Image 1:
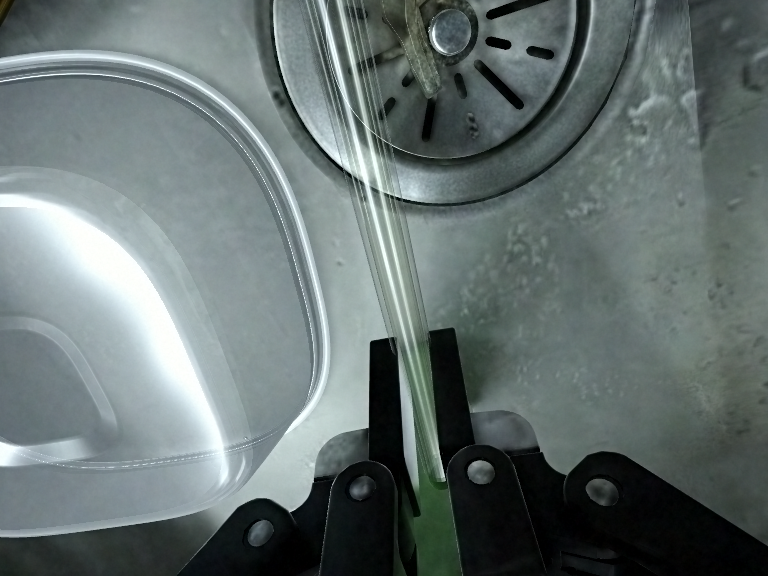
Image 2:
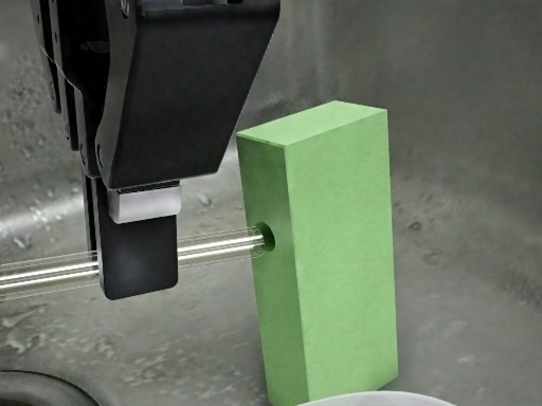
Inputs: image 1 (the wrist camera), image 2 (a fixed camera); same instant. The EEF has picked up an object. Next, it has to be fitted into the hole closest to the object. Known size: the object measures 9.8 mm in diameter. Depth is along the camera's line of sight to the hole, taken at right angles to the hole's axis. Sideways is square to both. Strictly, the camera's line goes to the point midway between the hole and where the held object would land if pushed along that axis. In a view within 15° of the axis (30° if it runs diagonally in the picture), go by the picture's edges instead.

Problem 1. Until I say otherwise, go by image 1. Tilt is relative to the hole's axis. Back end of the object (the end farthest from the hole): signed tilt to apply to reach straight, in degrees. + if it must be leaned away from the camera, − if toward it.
11°

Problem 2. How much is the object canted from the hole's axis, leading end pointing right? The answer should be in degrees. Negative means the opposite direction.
-11

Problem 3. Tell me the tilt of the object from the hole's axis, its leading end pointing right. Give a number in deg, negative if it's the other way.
-11

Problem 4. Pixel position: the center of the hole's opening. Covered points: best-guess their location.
[444, 474]

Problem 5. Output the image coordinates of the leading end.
[439, 467]

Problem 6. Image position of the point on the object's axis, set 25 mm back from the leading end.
[427, 415]

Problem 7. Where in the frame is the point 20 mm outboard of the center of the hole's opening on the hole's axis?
[417, 431]

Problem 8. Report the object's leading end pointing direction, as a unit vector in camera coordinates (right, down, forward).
[0.20, 0.79, 0.58]

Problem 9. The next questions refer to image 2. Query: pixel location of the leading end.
[258, 241]

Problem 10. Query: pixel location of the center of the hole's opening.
[264, 236]

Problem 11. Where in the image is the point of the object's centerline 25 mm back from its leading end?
[183, 253]

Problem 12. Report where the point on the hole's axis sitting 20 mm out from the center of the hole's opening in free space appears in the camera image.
[214, 259]

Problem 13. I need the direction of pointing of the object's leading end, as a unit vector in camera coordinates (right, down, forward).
[0.90, -0.12, 0.42]

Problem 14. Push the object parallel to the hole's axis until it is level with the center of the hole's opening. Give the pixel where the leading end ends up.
[265, 238]

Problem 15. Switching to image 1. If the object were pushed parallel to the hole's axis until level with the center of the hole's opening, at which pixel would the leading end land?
[443, 473]
